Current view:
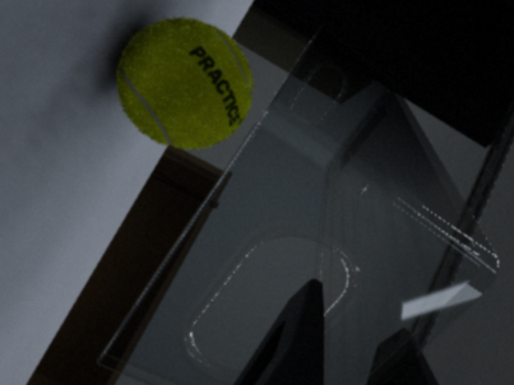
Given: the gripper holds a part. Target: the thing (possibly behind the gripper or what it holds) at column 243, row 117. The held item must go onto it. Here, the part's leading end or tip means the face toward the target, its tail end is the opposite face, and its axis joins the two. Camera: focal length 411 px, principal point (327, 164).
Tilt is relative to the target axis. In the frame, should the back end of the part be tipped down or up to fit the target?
up

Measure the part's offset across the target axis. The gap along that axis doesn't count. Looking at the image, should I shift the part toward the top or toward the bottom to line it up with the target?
Shift it toward the bottom of the image.
